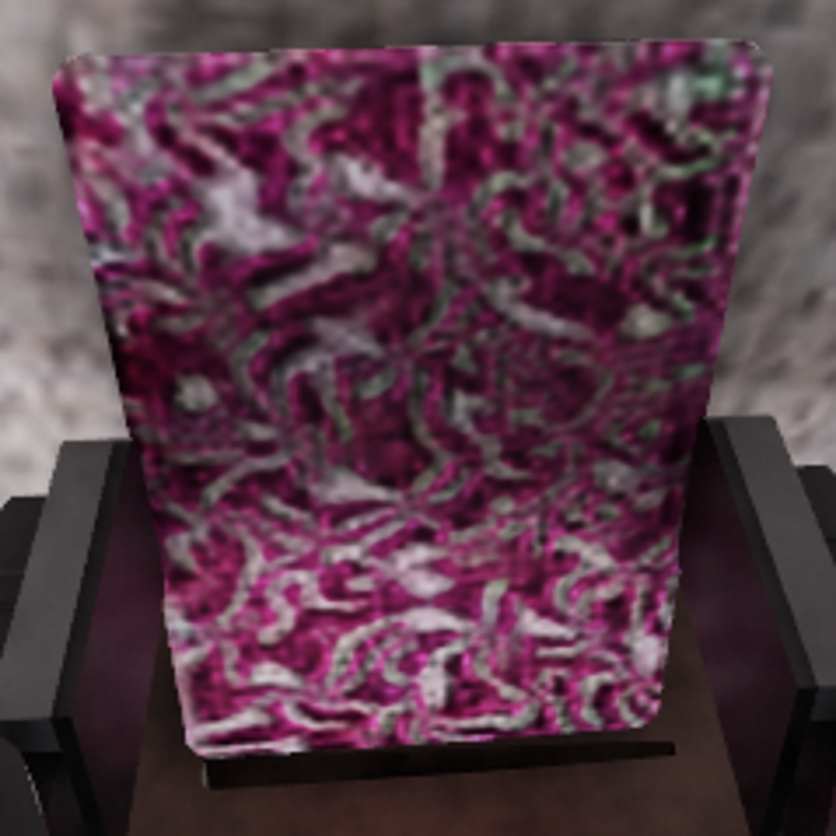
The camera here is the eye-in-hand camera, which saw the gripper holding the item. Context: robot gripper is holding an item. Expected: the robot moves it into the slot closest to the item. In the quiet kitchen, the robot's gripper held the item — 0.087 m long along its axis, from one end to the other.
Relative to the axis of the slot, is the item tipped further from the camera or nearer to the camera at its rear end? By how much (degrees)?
8.6 degrees further

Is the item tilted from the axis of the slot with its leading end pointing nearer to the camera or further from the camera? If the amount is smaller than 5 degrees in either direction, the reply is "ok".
Nearer

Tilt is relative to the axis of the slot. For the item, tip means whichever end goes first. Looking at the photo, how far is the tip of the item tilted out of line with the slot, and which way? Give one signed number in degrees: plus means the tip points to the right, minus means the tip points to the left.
2.8°

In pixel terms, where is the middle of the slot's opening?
(441, 764)

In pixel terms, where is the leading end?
(425, 742)

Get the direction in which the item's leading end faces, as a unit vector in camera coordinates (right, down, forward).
[0.01, 0.75, 0.66]

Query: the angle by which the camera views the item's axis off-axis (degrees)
37.5

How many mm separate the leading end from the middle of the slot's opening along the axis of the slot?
6 mm

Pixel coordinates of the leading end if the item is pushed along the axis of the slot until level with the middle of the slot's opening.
(423, 764)
